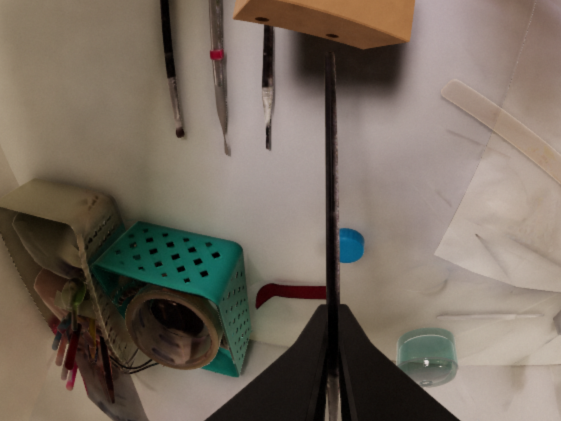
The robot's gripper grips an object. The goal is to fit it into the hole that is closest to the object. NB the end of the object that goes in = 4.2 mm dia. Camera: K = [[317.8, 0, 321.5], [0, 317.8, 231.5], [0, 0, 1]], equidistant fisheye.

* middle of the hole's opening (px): [332, 35]
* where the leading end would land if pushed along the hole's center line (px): [332, 34]
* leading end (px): [329, 51]

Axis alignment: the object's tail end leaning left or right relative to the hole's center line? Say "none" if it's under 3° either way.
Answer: right

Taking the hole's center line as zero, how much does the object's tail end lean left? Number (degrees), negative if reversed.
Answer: -9
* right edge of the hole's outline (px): [338, 36]
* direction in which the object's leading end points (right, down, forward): [-0.01, -0.99, -0.10]
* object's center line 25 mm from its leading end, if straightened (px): [320, 115]
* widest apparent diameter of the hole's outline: 13 px
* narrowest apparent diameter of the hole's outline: 3 px
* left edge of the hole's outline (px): [325, 34]
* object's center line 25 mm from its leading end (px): [330, 113]
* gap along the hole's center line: 7.3 mm

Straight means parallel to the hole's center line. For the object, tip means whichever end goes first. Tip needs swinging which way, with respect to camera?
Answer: Toward the camera.
